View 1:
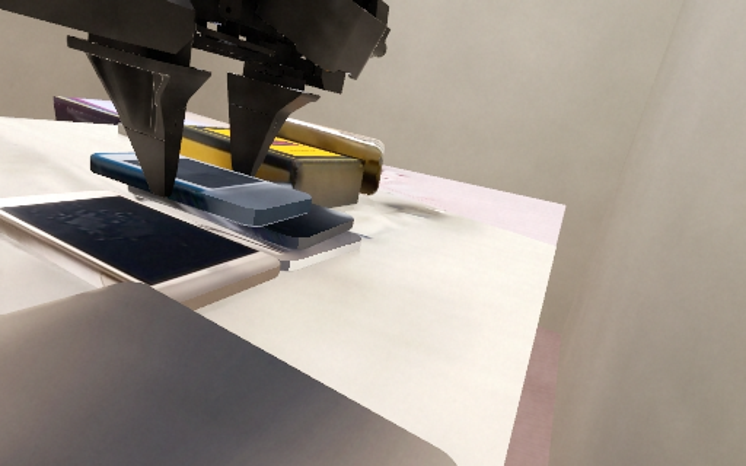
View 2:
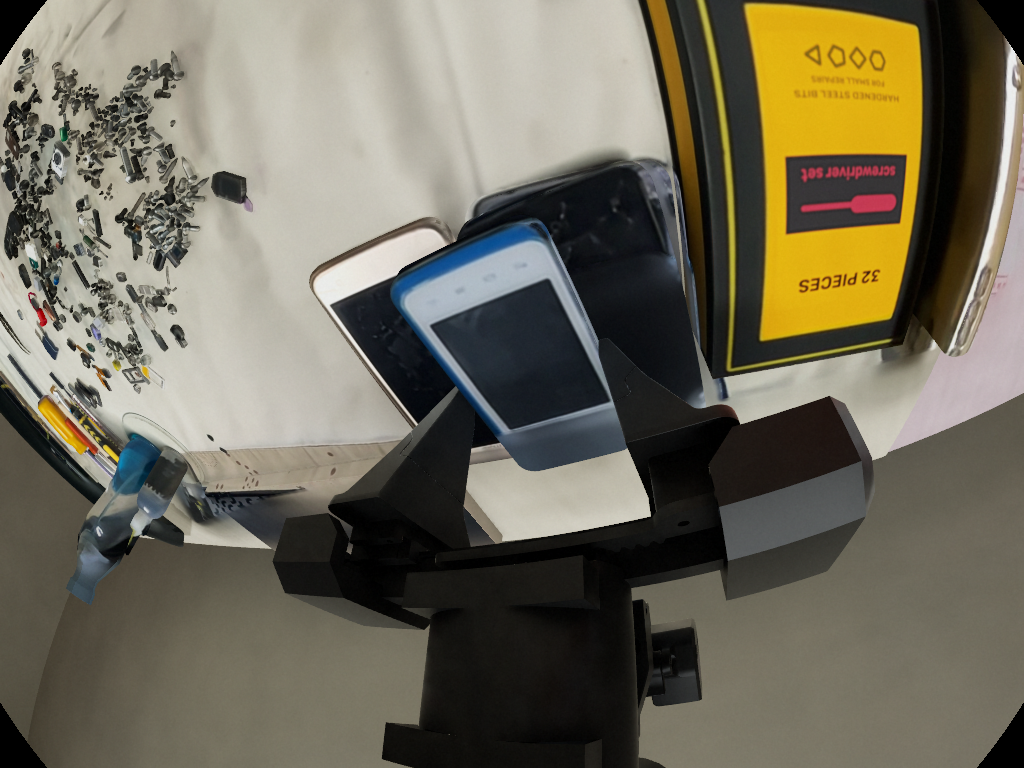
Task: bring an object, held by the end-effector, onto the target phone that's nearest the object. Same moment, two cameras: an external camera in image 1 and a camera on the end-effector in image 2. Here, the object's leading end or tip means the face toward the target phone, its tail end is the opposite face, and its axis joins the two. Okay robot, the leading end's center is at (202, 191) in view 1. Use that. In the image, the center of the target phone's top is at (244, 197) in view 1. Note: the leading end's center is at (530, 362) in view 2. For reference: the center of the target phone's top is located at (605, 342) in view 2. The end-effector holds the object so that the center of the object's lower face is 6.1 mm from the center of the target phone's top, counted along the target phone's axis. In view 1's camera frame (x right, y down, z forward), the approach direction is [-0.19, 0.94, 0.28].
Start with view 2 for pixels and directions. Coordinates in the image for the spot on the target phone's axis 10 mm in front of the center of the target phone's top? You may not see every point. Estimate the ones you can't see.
(608, 357)

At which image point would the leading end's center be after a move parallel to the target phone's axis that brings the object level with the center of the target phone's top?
(530, 353)

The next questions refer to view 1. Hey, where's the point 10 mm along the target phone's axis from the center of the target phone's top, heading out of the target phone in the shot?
(246, 183)

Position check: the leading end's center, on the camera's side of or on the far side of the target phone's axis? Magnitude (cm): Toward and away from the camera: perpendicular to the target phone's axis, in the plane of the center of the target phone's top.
camera's side, 2.0 cm

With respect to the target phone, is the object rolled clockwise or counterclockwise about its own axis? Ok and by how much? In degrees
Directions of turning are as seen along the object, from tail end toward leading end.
counterclockwise, 1°

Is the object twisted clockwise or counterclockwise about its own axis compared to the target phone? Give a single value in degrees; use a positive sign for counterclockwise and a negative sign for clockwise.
1

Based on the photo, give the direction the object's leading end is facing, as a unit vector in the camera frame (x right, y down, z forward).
[-0.20, 0.94, 0.28]

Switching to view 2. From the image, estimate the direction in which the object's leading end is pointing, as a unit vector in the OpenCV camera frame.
[0.06, -0.69, 0.72]

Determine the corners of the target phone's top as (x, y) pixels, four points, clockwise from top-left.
(446, 235), (646, 157), (709, 421), (575, 455)

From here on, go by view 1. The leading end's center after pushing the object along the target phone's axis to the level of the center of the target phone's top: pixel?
(201, 201)

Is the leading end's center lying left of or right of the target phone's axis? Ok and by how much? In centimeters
left, 2.6 cm

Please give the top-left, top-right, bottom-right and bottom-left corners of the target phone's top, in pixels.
(120, 177), (207, 170), (359, 216), (301, 238)

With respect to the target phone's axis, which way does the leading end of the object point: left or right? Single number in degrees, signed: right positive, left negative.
-1

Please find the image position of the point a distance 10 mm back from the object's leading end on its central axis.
(203, 176)

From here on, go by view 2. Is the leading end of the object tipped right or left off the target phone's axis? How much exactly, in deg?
0°

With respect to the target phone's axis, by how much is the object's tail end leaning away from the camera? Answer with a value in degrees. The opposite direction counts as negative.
0
